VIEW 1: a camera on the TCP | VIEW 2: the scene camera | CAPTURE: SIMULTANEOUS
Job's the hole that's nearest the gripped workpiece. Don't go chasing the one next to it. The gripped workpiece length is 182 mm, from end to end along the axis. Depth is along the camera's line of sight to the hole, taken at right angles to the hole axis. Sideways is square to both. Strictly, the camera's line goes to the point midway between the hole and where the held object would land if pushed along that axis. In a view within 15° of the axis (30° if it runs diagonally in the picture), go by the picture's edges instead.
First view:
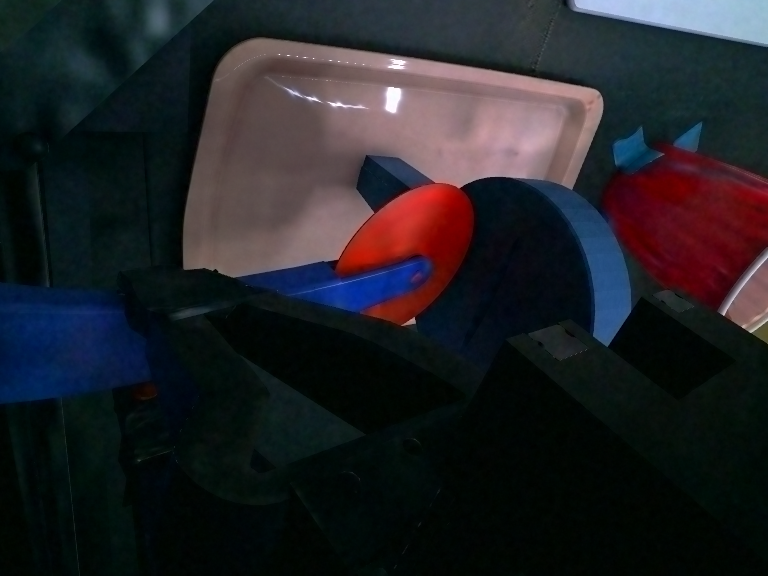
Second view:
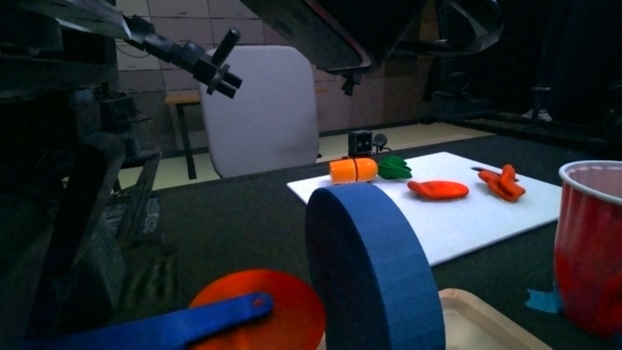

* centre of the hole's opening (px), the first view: (486, 300)
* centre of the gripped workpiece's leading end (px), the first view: (464, 255)
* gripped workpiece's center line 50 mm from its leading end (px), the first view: (356, 272)
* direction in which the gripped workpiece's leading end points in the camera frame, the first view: [0.75, -0.14, 0.65]
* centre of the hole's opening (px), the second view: (334, 287)
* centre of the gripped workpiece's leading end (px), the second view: (321, 302)
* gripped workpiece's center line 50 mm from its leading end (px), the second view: (209, 322)
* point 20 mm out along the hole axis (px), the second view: (289, 300)
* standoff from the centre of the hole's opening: 3.2 mm
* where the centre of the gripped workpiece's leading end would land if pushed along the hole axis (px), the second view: (327, 300)
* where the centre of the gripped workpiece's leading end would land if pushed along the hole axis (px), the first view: (471, 255)
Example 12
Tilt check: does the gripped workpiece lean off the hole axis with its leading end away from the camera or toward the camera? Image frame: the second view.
away
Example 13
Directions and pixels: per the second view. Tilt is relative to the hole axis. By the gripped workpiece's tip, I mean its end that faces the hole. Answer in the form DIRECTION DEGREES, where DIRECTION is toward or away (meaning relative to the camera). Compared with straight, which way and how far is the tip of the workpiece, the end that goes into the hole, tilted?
away 5
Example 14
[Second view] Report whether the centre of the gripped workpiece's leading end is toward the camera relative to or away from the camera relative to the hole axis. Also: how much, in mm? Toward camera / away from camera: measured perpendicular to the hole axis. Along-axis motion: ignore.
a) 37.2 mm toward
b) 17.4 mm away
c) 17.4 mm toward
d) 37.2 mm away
b
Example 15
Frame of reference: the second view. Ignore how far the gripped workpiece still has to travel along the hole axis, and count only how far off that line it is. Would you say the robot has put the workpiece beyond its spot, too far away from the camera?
Yes
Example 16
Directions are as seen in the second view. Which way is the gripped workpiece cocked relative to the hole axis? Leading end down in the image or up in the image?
down
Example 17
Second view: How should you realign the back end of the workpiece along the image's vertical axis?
Tilt it down
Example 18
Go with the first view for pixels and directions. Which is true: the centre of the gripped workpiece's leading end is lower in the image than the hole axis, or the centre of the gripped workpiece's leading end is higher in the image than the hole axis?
higher
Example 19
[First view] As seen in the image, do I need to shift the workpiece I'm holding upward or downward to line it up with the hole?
downward
